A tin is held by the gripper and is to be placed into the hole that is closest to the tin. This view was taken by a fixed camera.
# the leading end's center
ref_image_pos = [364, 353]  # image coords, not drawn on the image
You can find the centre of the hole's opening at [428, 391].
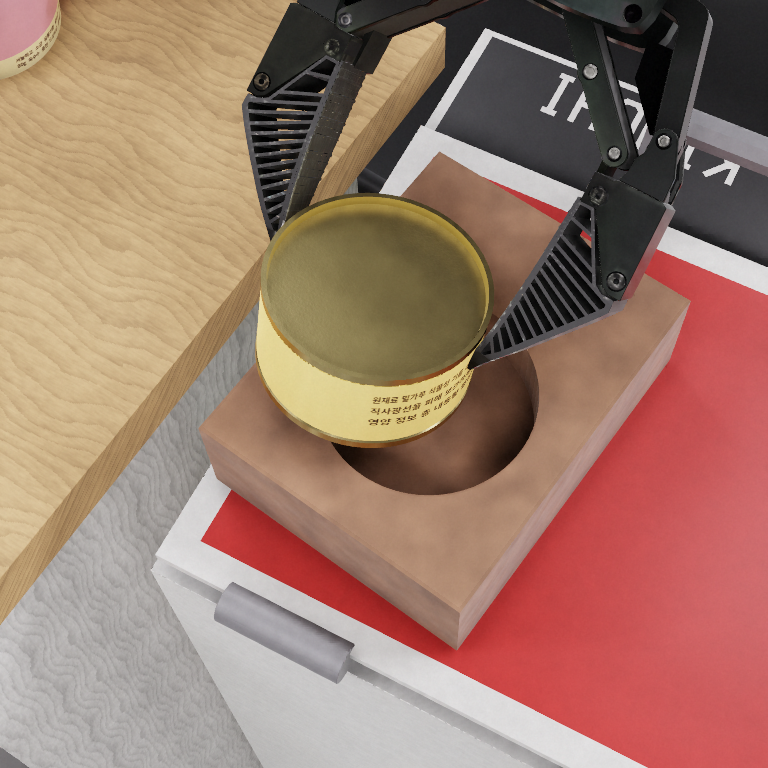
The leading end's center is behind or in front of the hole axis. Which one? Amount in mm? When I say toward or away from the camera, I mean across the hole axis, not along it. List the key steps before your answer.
Leading end at [364, 353], hole at [428, 391]
Gap along the axis ≈ 8.2 mm
Pushed straight in, it lands at [365, 364]
Its miss has a component of 29.7 px away from the viewer
Scale that way ≈ 2.61 px/mm
Offset = 29.7 / 2.61 = 11.4 mm
=> 11.4 mm behind

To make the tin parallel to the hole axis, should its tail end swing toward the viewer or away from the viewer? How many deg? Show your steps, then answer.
If it were straight, the tin would be seen about 27° from end-on
It's seen about 35° from end-on
Its tail end leans 35 - 27 = 8° away from the viewer, so its leading end points toward the viewer
=> 8 degrees toward
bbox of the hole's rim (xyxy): [318, 295, 539, 495]
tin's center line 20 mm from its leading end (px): [371, 319]
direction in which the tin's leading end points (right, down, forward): [-0.12, 0.55, 0.83]
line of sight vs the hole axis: 25 degrees
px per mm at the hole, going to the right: 2.9
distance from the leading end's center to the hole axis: 24.0 mm
